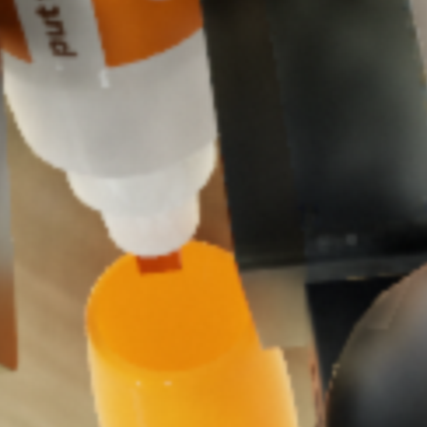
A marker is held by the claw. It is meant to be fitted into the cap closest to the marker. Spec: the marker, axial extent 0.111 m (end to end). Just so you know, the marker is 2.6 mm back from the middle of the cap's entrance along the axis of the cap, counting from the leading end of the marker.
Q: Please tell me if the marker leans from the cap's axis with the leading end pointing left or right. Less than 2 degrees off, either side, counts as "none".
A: none
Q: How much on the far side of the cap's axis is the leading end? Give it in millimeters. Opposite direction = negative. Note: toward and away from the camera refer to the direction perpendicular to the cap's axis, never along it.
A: 3.1
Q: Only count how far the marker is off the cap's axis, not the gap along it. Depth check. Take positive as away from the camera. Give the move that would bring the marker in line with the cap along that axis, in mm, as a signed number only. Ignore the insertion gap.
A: -3.1
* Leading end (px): x=162, y=258
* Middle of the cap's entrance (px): x=172, y=305
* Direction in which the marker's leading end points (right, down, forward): [0.21, 0.72, 0.66]
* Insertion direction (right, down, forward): [0.22, 0.72, 0.65]
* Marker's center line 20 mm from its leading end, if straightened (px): x=124, y=81
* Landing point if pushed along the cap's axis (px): x=166, y=277
